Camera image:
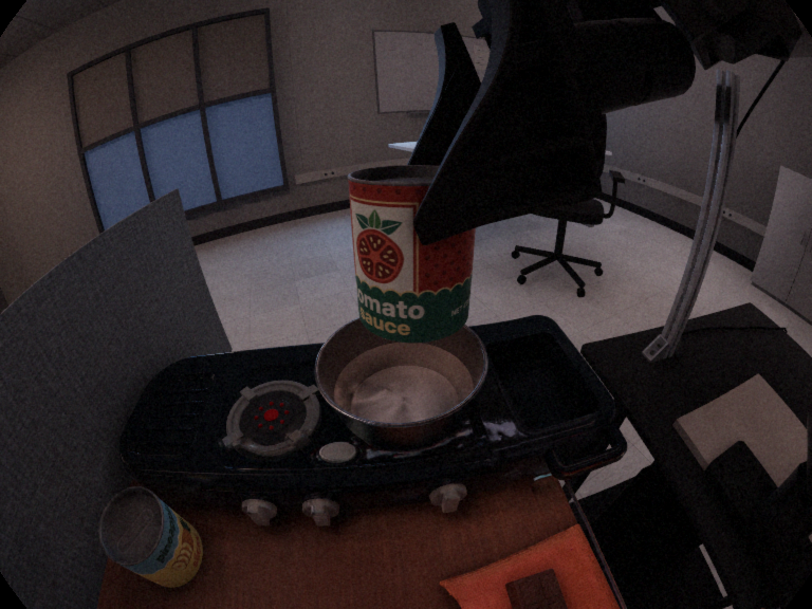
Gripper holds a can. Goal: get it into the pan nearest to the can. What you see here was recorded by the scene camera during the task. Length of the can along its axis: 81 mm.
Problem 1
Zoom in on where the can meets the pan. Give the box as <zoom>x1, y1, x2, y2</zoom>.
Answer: <zoom>290, 150, 700, 560</zoom>
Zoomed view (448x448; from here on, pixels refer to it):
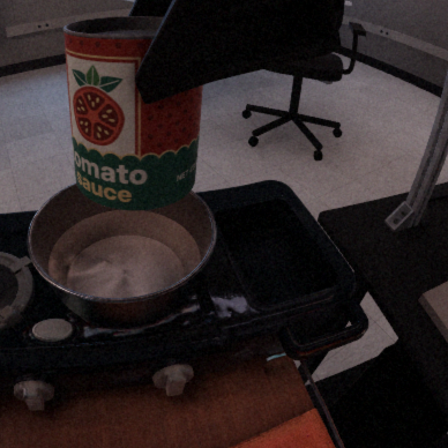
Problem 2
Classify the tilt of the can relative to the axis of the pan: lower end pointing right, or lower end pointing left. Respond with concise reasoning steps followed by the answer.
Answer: Lower end at (135, 175)
50 mm back along its center line: (135, 87)
If it were straight, that would be at (130, 89)
The difference has a component of 4.6 px right
At about 2.07 px/mm, that's 4.6 / 2.07 = 2.2 mm
Its upper end leans asin(2.2 / 50) = 3° that way, so its lower end points left
=> left
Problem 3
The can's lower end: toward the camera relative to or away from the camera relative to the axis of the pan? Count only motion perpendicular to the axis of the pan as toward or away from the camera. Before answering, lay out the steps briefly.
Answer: Lower end at (135, 175), pan at (120, 225)
Gap along the axis ≈ 39.7 mm
Pushed straight in, it lands at (138, 229)
Its miss has a component of 5.8 px toward the camera
Scale that way ≈ 1.08 px/mm
Offset = 5.8 / 1.08 = 5.4 mm
=> toward
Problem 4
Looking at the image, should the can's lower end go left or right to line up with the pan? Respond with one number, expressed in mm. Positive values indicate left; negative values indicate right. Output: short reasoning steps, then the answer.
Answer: Lower end at (135, 175), pan at (120, 225)
Gap along the axis ≈ 39.7 mm
Pushed straight in, it lands at (138, 229)
Its miss has a component of 17.3 px right
Scale that way ≈ 1.62 px/mm
Offset = 17.3 / 1.62 = 10.7 mm
=> 10.7
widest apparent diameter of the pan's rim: 181 px
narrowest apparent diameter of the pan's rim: 122 px
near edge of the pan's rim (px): (123, 297)
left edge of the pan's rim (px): (31, 230)
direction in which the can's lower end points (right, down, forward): [0.01, 0.86, 0.51]
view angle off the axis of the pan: 49 deg
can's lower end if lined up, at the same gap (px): (115, 171)
